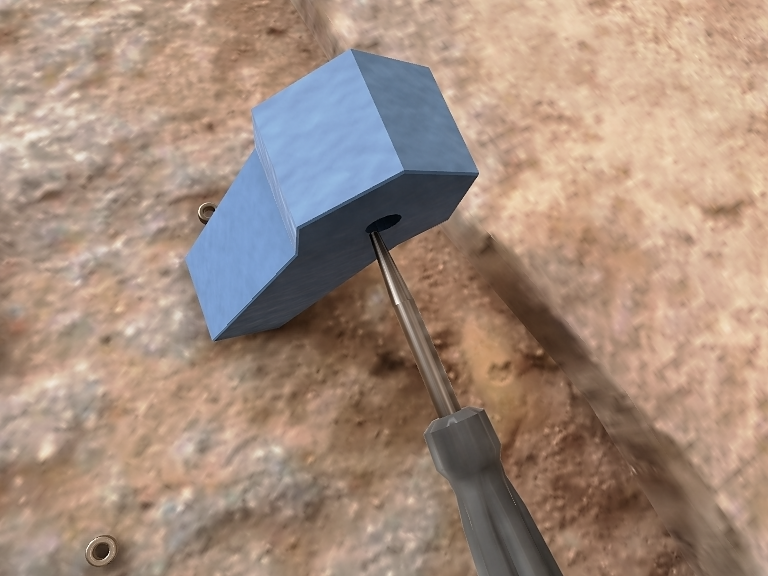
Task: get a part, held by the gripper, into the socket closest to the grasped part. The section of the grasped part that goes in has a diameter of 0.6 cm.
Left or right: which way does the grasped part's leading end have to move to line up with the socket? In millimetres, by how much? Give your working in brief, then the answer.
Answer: Leading end at (373, 232), socket at (383, 224)
Gap along the axis ≈ 0.6 mm
Pushed straight in, it lands at (372, 230)
Its miss has a component of 12.7 px left
Scale that way ≈ 3.76 px/mm
Offset = 12.7 / 3.76 = 3.4 mm
Answer: 3.4 mm right
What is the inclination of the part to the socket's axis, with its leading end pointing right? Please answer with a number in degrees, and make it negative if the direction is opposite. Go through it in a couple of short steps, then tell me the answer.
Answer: Leading end at (373, 232)
50 mm back along its center line: (449, 409)
If it were straight, that would be at (447, 410)
The difference has a component of 1.7 px right
At about 4.03 px/mm, that's 1.7 / 4.03 = 0.4 mm
Its back end leans asin(0.4 / 50) = 0° that way
Answer: 0
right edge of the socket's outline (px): (401, 216)
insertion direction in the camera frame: [-0.37, -0.90, 0.21]
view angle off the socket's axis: 71°
